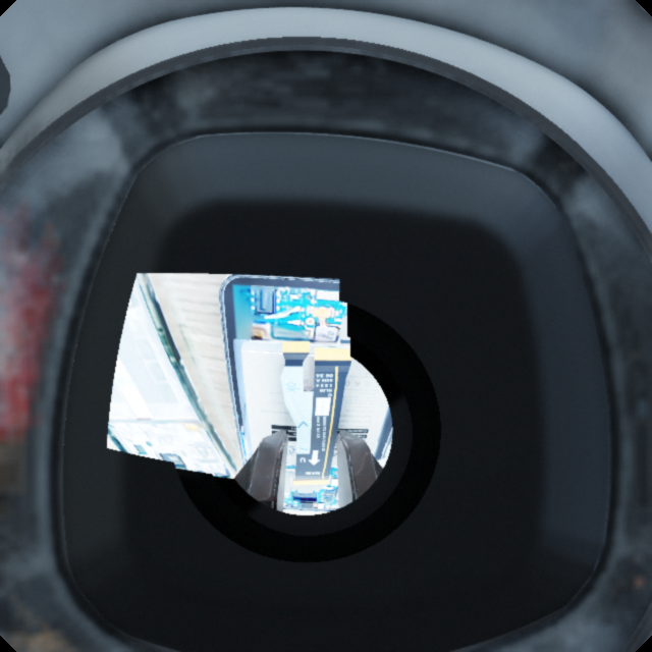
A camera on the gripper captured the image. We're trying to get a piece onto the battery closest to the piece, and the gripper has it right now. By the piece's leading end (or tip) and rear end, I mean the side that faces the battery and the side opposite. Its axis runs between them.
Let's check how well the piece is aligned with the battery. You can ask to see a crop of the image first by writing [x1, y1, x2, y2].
[240, 300, 510, 570]
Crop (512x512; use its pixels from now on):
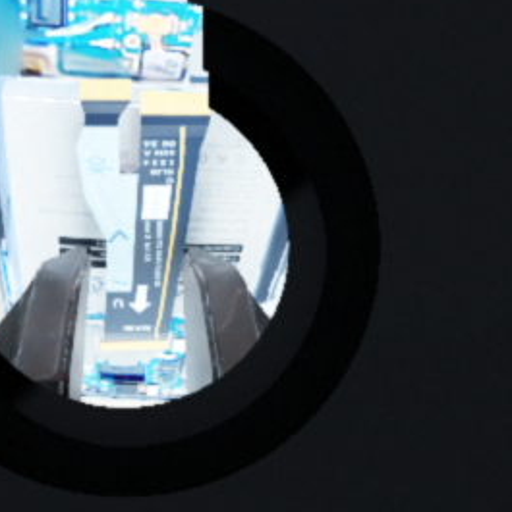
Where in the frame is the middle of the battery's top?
(144, 226)
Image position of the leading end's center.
(144, 248)
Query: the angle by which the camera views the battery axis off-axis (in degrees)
48 deg
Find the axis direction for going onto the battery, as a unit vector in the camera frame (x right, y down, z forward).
[-0.01, -0.51, 0.86]
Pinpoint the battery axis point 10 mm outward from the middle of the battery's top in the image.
(143, 260)
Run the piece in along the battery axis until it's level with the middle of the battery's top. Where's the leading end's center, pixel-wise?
(144, 239)
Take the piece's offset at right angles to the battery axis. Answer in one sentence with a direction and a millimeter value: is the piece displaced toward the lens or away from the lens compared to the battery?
It is displaced 4 mm away from the lens.
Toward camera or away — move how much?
4 mm toward the camera.
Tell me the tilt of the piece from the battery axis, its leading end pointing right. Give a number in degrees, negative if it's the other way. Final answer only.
-1
